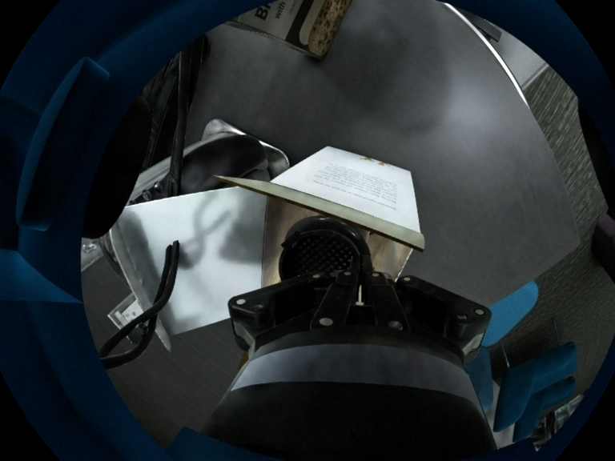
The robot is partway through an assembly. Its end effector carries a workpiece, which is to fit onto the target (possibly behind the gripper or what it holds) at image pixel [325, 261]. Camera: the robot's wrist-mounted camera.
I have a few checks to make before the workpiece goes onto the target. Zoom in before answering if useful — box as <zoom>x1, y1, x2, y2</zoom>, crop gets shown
<zoom>280, 170, 440, 330</zoom>
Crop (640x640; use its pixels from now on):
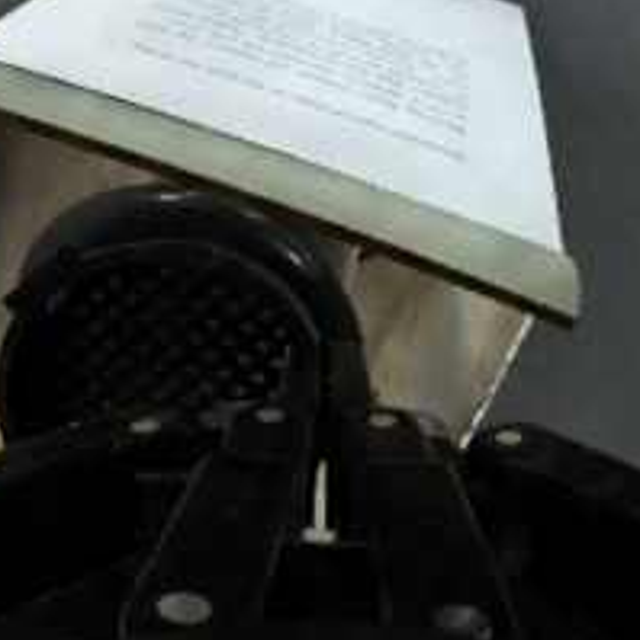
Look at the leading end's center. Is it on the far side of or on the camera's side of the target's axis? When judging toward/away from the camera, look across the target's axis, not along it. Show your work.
Leading end at (176, 378), target at (179, 365)
Gap along the axis ≈ 11.9 mm
Pushed straight on, it lands at (192, 346)
Its miss has a component of 22.9 px towards the camera
Scale that way ≈ 3.41 px/mm
Offset = 22.9 / 3.41 = 6.7 mm
Answer: camera's side
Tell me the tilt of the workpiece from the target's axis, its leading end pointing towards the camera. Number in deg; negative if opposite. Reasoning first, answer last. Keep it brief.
If it were straight, the workpiece would be seen about 42° from end-on
It's seen about 30° from end-on
Its back end leans 42 - 30 = 12° towards the camera, so its leading end points away from the camera
Answer: -12
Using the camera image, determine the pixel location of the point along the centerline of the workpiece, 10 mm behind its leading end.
(161, 398)
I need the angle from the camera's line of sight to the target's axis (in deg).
41
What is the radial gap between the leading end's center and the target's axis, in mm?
6.7
